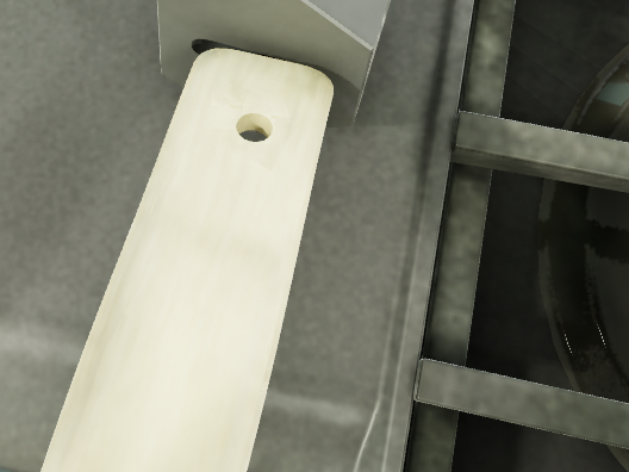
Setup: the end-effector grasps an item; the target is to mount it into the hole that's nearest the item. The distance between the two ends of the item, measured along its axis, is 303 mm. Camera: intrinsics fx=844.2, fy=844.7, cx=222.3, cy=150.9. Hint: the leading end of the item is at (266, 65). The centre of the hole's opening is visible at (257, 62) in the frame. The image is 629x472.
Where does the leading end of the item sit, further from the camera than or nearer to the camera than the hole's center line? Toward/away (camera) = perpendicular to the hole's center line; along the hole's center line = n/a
Nearer

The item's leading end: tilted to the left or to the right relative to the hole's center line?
Left

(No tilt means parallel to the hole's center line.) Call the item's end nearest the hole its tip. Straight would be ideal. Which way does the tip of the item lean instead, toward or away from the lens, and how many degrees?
Away from the lens, 6°

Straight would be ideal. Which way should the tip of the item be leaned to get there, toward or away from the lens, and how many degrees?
Toward the lens, 6°

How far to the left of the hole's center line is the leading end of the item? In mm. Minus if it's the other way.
-1.8

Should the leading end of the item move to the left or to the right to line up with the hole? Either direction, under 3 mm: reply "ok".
ok

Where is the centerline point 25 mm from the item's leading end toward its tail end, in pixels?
(236, 166)

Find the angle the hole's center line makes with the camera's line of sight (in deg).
52°

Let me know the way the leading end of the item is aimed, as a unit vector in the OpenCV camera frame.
[0.24, -0.75, 0.62]

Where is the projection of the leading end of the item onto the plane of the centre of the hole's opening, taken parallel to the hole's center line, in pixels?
(271, 53)

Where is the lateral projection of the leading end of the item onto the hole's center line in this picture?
(253, 74)

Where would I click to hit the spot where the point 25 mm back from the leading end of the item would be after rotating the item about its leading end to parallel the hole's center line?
(225, 172)
